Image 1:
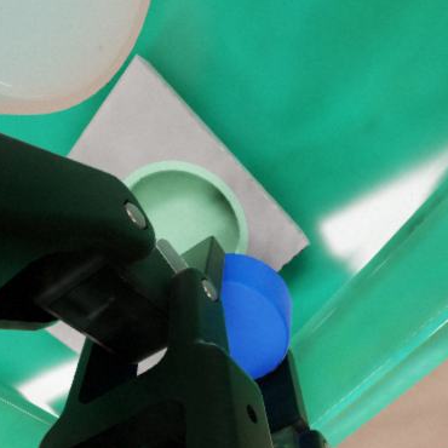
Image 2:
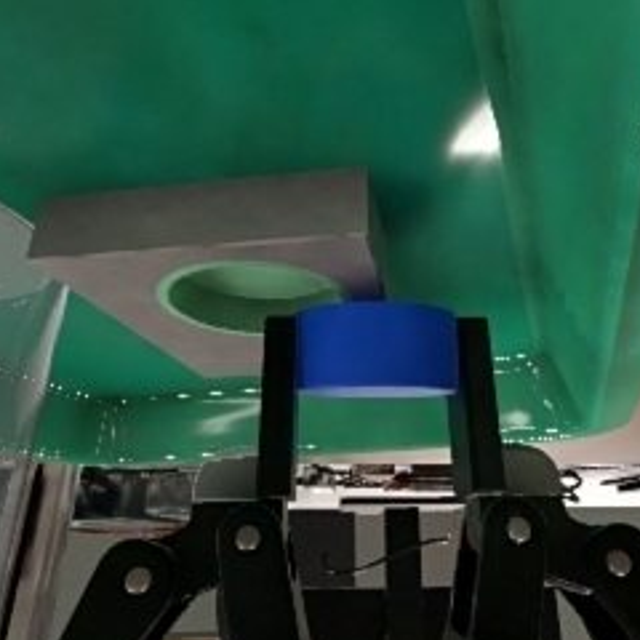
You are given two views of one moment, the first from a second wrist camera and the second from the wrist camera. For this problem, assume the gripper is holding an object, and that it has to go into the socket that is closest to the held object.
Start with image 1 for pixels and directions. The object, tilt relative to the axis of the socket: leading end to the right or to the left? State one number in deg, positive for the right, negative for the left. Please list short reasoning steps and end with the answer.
Leading end at (233, 306)
10 mm back along its center line: (228, 323)
If it were straight, that would be at (232, 321)
The difference has a component of 4.0 px to the left
At about 3.23 px/mm, that's 4.0 / 3.23 = 1.2 mm
Its tail end leans asin(1.2 / 10) = 7° that way, so its leading end points to the right
Answer: 7

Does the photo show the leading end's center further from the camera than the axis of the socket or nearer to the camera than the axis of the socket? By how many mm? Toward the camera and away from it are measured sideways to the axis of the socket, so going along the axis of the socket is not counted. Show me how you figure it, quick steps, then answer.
Image 1: leading end at (233, 306), socket at (175, 239)
Image 2: leading end at (374, 319), socket at (257, 304)
Let g be the gap along the axis, d the offset away from image 1's camera, and s the offset to the right in image 1
s ≈ 23.1 mm
In image 1 it looks 9.8 mm out along the axis: 0.31 g + 0.9 d - 0.29 s = 9.8
In image 2 it looks 1.6 mm out along the axis: 0.92 g + 0.23 d - 0.3 s = 1.6
Solving: g = 5.1 mm, d = 16.6 mm
Answer: further, 16.6 mm

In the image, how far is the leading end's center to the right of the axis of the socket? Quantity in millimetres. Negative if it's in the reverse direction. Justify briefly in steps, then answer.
Leading end at (233, 306), socket at (175, 239)
Gap along the axis ≈ 5.1 mm
Pushed straight in, it lands at (233, 300)
Its miss has a component of 69.6 px to the right
Scale that way ≈ 3.02 px/mm
Offset = 69.6 / 3.02 = 23.0 mm
Answer: 23.0

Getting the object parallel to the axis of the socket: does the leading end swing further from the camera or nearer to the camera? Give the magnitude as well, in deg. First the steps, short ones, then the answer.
If it were straight, the object would be seen about 26° from end-on
It's seen about 33° from end-on
Its tail end leans 33 - 26 = 7° further from the camera, so its leading end points nearer to the camera
Answer: further, 7°
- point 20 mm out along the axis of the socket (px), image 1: (164, 260)
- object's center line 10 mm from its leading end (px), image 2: (375, 361)
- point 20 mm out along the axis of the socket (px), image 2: (251, 385)
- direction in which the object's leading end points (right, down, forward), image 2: [0.00, -0.97, 0.23]
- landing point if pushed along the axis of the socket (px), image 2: (374, 299)

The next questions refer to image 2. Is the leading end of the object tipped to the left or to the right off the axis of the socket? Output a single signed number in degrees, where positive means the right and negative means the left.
0
